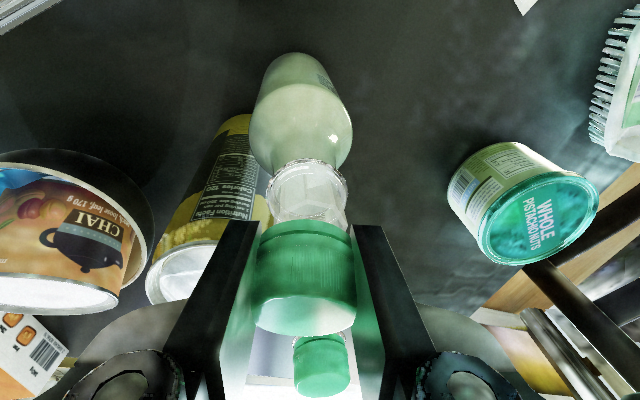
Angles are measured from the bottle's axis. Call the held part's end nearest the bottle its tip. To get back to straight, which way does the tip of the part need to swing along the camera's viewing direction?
Away from the camera
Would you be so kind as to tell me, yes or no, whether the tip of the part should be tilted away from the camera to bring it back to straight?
Yes
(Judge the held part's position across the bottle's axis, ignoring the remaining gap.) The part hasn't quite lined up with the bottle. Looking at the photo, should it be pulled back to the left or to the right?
It should be pulled back to the right.
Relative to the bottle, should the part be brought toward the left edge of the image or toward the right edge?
It should be brought toward the right edge.
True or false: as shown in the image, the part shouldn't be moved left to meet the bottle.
True
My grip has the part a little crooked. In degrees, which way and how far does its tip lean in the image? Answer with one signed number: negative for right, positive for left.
-5°
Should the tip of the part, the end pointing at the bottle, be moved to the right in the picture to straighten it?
No
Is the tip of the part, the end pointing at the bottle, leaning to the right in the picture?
Yes
